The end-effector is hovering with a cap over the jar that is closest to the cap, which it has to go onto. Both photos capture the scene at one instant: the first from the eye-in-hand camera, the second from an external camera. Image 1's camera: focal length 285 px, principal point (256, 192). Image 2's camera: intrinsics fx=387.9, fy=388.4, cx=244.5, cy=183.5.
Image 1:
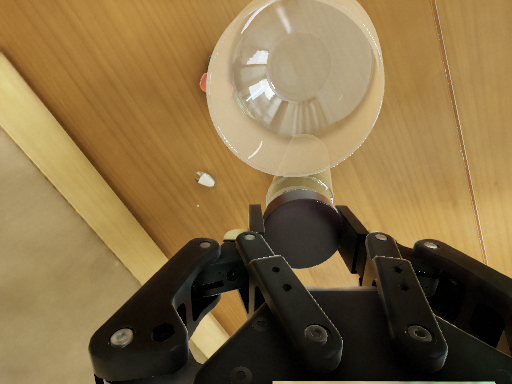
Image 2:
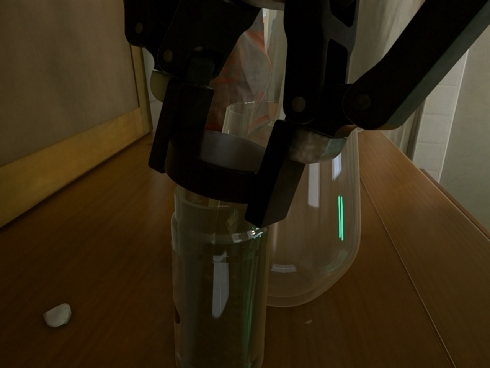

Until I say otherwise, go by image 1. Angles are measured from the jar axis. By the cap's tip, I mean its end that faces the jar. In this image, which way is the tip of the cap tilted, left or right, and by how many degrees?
Left, 11 degrees

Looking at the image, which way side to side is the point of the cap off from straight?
Left
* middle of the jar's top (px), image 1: (298, 214)

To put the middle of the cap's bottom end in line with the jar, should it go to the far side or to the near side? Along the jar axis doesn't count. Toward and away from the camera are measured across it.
near side

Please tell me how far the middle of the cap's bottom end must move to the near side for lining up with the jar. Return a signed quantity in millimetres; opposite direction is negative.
+2.3
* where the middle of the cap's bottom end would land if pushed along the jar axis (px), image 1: (299, 218)
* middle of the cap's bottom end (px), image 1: (298, 224)
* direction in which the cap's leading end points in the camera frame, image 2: [-0.25, 0.90, 0.37]
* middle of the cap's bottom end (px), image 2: (220, 177)
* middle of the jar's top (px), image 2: (222, 190)
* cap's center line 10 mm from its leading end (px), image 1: (301, 234)
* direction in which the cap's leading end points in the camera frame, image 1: [-0.03, -0.42, 0.91]
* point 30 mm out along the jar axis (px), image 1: (296, 248)
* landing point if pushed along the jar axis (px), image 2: (220, 192)
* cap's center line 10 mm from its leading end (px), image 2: (226, 153)
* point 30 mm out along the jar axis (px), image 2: (223, 116)

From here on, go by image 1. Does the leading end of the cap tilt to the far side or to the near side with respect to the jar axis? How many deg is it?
far side, 5°

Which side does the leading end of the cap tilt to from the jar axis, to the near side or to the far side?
far side
